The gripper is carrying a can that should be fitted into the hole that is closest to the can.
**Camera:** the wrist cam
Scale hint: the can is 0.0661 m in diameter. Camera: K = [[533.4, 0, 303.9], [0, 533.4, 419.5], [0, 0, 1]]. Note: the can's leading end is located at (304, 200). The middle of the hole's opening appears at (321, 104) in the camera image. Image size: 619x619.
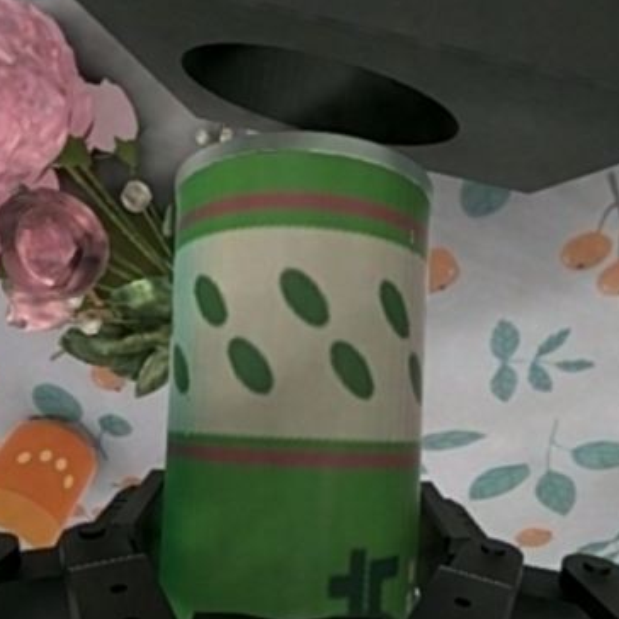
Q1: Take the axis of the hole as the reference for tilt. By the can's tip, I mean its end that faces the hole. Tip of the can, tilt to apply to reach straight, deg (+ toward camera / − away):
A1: 19°
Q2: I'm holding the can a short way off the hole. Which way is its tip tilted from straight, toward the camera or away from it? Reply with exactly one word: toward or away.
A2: away
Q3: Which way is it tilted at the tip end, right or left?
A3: left
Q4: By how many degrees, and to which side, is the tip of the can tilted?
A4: 9° to the left
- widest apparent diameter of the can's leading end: 258 px
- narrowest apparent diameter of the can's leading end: 112 px
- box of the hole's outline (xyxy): [180, 43, 458, 146]
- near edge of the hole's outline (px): (330, 57)
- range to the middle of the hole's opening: 15.7 cm
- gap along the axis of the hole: 23.0 mm
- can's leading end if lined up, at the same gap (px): (302, 200)
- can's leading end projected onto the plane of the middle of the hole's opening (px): (324, 103)
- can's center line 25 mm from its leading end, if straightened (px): (285, 295)
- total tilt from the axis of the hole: 21 deg
